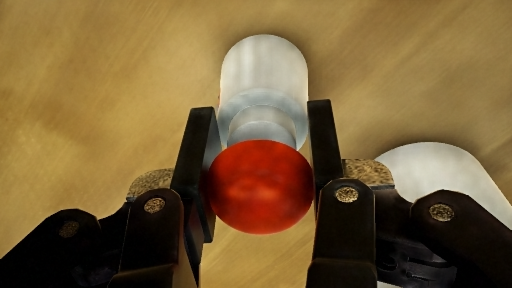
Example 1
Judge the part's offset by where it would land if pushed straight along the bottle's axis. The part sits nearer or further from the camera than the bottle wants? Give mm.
Nearer, 2.4 mm.
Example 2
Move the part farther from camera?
Yes
